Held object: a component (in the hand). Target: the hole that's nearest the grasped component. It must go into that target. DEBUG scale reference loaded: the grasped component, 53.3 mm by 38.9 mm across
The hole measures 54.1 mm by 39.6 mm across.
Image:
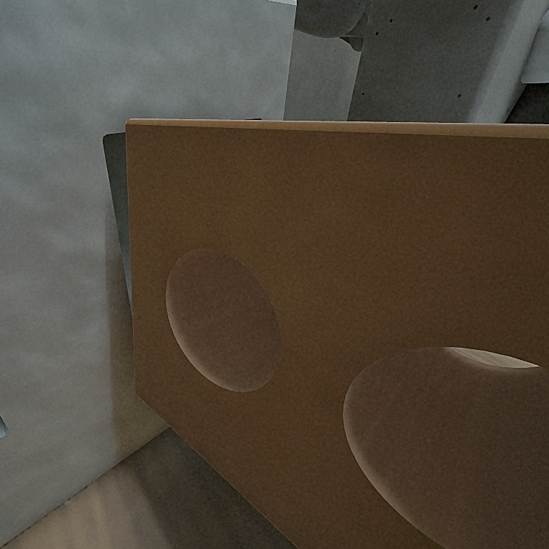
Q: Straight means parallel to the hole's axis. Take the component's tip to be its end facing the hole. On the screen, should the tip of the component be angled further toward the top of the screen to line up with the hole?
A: Yes
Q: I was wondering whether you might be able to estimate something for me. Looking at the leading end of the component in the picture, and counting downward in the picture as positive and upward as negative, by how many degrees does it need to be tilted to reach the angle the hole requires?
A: -7°
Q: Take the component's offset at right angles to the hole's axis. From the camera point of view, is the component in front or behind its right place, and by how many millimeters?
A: In front, 3.6 mm
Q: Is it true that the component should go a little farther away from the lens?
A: Yes
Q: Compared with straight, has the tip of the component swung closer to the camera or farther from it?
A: closer
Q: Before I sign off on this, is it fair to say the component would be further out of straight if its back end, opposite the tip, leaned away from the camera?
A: Yes
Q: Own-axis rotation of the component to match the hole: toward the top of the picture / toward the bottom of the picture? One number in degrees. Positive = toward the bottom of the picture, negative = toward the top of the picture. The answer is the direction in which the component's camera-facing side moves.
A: +8
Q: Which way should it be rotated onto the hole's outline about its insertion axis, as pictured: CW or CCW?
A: CCW
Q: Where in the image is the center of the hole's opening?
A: (197, 246)
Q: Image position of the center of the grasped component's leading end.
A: (201, 259)
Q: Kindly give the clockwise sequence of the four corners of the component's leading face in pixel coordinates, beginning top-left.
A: (121, 118), (266, 132), (241, 327), (132, 394)
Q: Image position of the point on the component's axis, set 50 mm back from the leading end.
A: (497, 375)
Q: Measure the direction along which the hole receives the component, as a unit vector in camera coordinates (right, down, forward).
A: [-0.62, -0.41, 0.67]
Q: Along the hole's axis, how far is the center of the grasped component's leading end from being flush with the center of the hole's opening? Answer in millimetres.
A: 6.8 mm
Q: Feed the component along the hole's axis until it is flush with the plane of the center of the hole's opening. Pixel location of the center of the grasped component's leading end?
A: (183, 248)
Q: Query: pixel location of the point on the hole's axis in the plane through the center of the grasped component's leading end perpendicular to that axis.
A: (215, 256)
